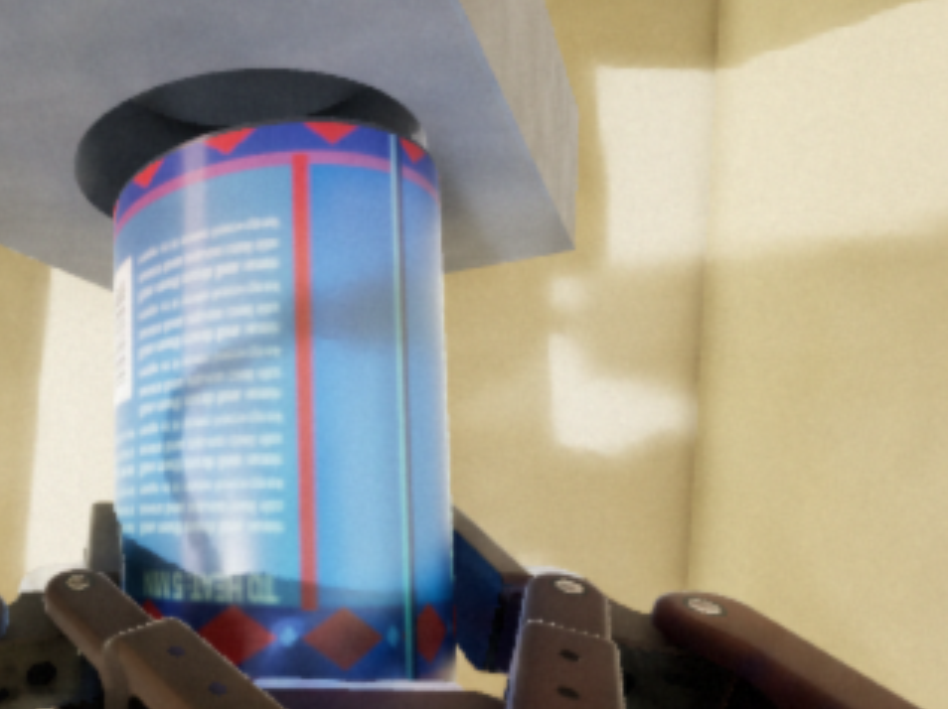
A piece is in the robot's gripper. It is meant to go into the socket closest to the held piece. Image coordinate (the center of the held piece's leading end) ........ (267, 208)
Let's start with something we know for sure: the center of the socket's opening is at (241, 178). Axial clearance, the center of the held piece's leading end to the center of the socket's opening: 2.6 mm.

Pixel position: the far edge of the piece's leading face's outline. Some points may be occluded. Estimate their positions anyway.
(262, 268)
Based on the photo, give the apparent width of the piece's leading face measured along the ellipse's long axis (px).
325 px
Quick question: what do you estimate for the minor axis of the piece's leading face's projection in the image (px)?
150 px
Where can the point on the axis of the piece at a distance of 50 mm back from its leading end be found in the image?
(271, 416)
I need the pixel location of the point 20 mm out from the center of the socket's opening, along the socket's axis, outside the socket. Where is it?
(237, 266)
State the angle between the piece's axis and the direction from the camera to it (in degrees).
64°
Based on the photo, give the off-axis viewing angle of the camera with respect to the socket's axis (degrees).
63°
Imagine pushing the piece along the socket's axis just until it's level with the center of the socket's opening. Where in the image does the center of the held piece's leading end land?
(268, 197)
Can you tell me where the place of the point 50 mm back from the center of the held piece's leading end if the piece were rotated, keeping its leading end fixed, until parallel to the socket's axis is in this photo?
(258, 417)
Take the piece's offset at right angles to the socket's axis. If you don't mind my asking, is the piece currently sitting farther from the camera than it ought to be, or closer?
farther
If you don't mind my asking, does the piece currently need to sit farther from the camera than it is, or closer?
closer
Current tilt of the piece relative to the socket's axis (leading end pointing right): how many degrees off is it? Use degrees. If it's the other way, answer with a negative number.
-3
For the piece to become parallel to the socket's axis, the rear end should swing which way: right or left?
Left
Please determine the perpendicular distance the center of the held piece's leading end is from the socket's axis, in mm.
11.5 mm
